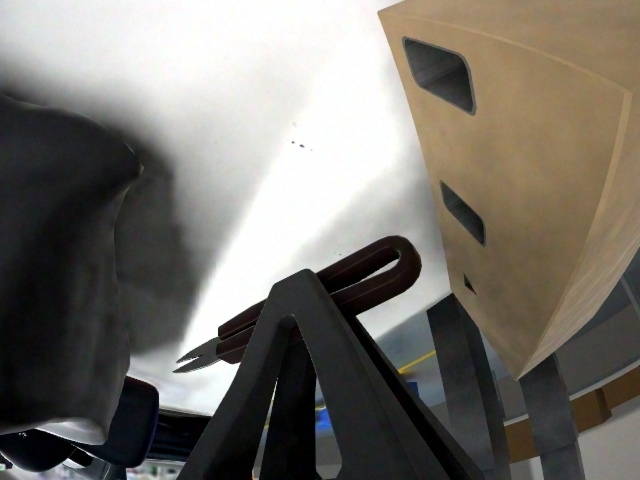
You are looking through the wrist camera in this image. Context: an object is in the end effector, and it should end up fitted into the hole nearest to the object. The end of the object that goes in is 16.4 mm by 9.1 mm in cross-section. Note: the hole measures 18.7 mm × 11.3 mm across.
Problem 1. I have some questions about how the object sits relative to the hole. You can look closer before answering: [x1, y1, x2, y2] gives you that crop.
[310, 160, 530, 380]
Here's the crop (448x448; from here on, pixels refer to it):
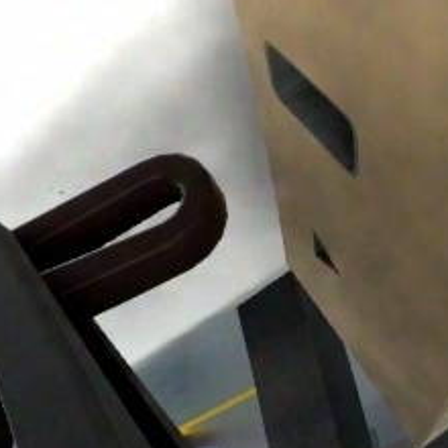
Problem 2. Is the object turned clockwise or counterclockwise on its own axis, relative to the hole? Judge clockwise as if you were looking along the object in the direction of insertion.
counterclockwise
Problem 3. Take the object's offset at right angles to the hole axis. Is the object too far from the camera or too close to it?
Too far from the camera, by 4.2 mm.
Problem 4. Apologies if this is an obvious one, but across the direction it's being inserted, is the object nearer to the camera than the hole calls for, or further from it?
further
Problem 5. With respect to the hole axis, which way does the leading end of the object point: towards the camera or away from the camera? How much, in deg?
towards, 14°
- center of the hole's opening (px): (310, 108)
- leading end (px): (218, 185)
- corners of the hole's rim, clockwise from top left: (265, 40), (353, 124), (354, 177), (275, 95)
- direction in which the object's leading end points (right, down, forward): [0.82, -0.47, -0.32]
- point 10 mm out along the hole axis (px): (250, 146)
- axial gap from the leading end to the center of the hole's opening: 15.6 mm
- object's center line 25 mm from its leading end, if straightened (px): (58, 281)
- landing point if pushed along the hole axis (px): (310, 126)
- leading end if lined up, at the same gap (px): (214, 169)
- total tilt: 14°
